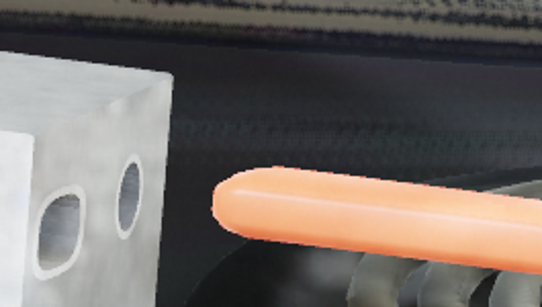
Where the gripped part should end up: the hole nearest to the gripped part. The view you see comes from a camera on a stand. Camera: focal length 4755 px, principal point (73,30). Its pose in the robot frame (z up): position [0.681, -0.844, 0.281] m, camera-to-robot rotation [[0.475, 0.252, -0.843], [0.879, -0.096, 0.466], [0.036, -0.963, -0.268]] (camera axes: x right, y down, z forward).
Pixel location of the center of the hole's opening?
(59,231)
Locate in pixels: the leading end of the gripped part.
(224,197)
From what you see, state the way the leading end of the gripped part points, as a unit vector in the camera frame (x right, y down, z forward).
[-0.90, -0.10, 0.43]
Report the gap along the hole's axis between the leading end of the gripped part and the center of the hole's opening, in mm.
23.7 mm
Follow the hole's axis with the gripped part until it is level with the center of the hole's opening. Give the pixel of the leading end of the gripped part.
(56,174)
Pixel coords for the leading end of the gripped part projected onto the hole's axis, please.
(226,255)
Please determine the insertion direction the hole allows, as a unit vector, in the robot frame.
[-0.74, -0.68, 0.00]
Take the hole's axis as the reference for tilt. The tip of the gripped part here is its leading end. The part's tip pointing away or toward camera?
away
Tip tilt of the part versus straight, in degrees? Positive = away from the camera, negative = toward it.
+8°
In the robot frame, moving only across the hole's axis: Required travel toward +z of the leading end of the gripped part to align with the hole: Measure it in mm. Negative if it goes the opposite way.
-8.8
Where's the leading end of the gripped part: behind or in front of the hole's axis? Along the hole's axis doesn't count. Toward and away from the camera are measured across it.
in front
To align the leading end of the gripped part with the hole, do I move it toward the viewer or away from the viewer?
away
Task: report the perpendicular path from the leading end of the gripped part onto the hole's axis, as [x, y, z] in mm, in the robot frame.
[-1.4, 1.5, -8.8]
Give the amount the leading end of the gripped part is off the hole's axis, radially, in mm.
9.0 mm
